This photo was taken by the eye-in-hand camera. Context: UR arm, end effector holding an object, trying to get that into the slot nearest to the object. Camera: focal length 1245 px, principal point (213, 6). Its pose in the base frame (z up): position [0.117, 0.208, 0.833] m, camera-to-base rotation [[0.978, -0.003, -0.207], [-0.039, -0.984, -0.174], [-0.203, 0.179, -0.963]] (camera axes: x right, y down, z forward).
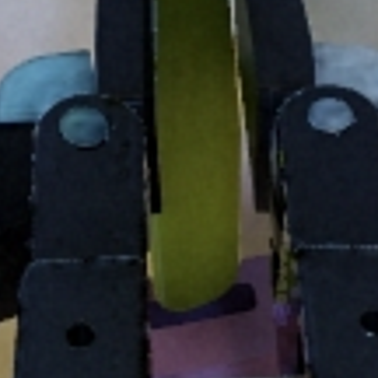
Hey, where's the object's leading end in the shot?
(197, 302)

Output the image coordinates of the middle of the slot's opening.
(196, 306)

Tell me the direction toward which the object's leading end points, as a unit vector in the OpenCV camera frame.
[0.02, 0.90, 0.43]

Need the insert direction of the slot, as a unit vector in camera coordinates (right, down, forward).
[0.11, 0.86, 0.50]

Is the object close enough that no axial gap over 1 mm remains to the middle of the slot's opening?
Yes

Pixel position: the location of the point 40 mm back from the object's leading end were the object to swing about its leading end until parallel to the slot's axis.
(165, 91)

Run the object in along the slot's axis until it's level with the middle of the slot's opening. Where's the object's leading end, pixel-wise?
(198, 306)

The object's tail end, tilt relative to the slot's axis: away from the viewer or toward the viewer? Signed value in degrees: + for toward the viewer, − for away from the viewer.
-4

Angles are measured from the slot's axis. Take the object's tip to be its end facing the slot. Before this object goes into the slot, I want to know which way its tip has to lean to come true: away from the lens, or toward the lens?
Away from the lens

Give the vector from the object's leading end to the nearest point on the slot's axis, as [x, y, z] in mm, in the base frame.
[-0.3, 0.0, 0.0]

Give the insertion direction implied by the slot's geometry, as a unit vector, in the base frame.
[0.00, -0.94, -0.35]

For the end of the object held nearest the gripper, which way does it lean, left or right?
right

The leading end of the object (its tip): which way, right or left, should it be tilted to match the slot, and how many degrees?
Right, 5°

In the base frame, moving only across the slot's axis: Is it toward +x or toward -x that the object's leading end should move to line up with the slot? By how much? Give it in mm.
0 mm

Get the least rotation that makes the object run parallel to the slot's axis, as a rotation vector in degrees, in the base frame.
[5, -1, 4]

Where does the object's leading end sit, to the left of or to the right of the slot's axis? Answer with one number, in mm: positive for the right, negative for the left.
0

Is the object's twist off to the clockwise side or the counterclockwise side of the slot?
counterclockwise

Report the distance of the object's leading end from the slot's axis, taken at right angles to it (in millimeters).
0 mm
